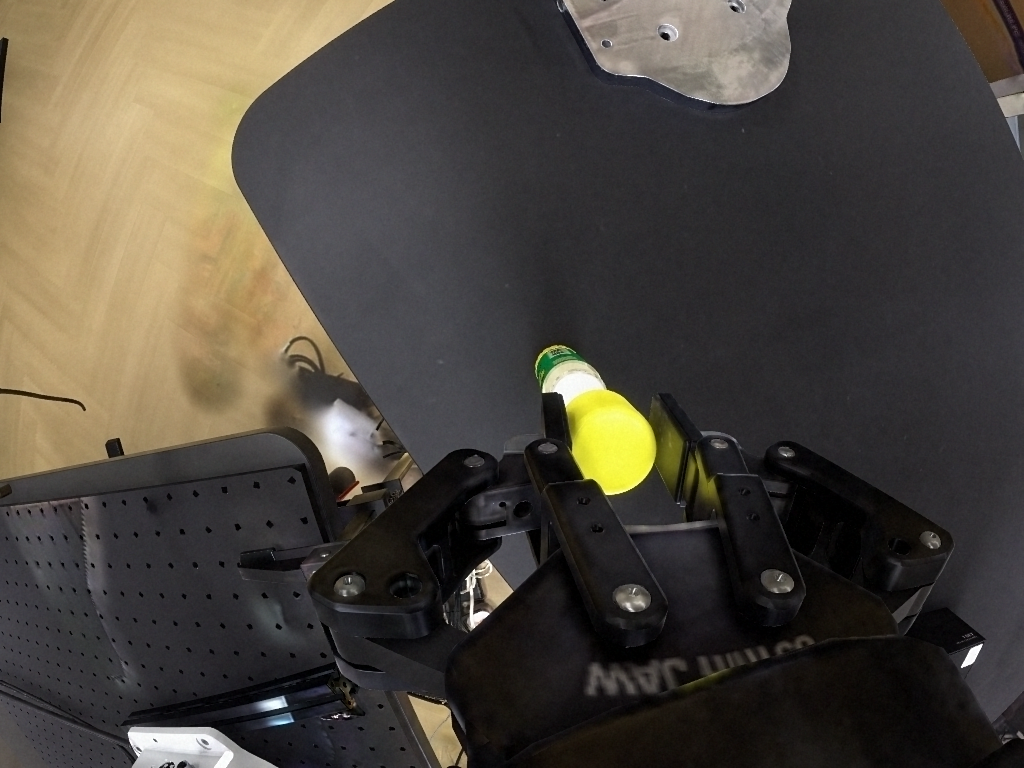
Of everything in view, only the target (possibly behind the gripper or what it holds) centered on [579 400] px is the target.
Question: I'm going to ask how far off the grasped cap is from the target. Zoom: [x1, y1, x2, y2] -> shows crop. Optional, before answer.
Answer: [520, 340, 690, 510]
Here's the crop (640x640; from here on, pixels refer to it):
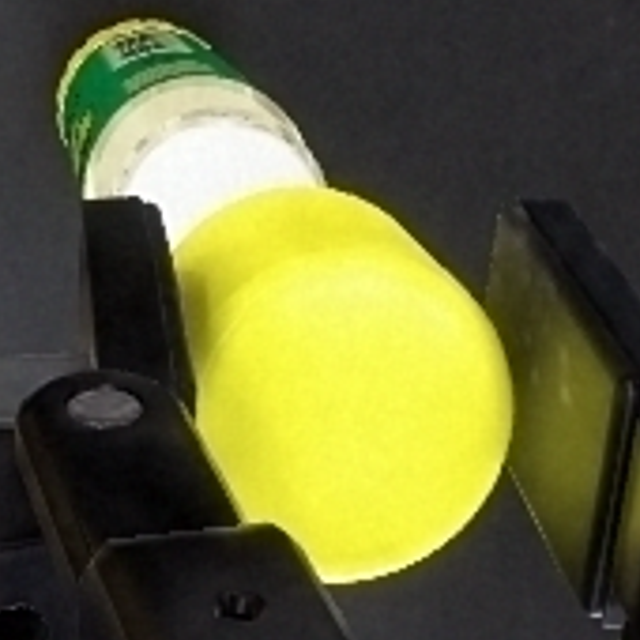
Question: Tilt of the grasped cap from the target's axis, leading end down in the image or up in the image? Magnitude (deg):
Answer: 1° up
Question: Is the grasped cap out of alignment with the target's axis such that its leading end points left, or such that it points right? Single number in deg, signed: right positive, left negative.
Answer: 0
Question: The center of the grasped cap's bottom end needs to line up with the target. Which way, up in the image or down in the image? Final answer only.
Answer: Up
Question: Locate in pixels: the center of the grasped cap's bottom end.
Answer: (294, 335)
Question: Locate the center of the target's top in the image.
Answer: (224, 227)
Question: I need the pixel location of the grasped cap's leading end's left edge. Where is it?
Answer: (142, 336)
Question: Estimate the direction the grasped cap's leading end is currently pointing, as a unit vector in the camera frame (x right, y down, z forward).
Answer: [0.01, -0.17, 0.98]
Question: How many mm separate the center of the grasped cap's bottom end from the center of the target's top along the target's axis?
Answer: Can't tell exactly when looking along the axis: about 23 to 45 mm. A side view would settle it.
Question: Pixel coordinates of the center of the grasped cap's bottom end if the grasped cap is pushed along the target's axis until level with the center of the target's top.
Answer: (251, 270)
